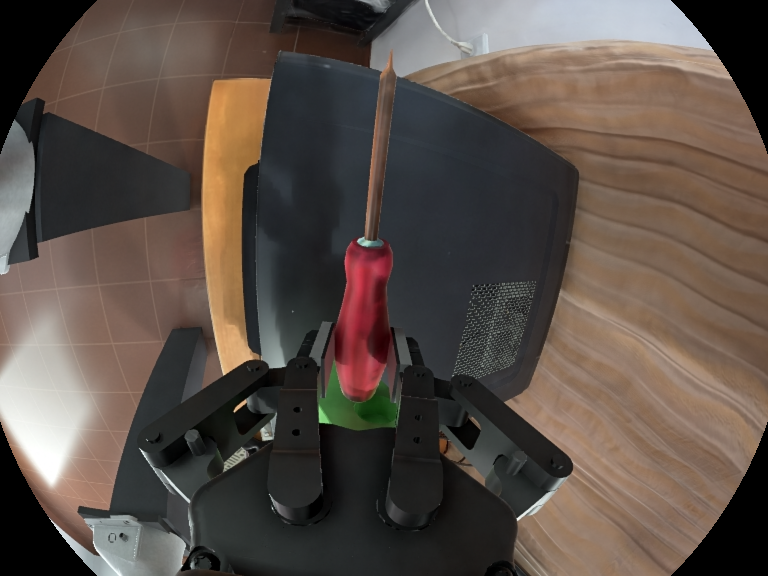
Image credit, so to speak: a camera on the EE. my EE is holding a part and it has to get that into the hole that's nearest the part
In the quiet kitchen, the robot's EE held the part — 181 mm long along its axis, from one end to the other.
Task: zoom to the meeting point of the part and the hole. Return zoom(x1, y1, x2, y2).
zoom(210, 270, 450, 510)
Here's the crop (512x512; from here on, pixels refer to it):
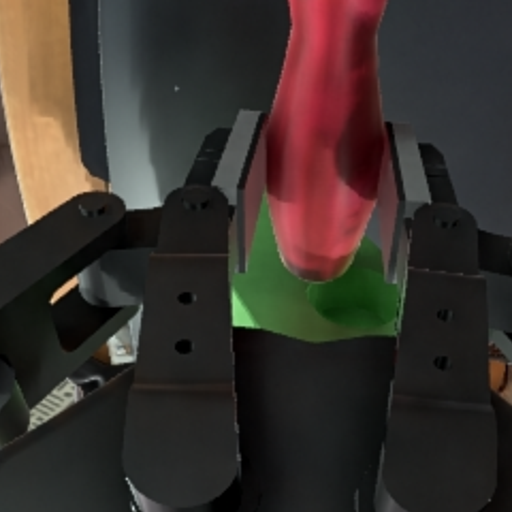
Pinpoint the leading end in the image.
(315, 263)
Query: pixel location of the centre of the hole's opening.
(356, 295)
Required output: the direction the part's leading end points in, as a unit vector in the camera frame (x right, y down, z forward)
[-0.11, 0.87, 0.48]
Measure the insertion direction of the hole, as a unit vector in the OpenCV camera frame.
[-0.13, 0.96, 0.26]
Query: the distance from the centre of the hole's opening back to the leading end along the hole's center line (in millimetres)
4.8 mm
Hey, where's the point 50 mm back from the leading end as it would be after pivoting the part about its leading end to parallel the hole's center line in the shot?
(332, 109)
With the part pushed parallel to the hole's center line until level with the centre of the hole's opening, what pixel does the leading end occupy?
(314, 275)
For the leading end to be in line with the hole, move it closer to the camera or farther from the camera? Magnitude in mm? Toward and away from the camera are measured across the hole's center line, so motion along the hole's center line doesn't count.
Closer, 6.9 mm
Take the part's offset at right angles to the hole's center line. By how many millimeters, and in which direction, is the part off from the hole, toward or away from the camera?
6.9 mm away from the camera
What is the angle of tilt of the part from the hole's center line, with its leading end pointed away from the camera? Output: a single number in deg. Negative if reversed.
14
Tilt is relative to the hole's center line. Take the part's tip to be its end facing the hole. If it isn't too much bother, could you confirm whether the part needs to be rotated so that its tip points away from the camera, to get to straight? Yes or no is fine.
No
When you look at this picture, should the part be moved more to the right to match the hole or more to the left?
right
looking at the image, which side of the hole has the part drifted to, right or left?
left
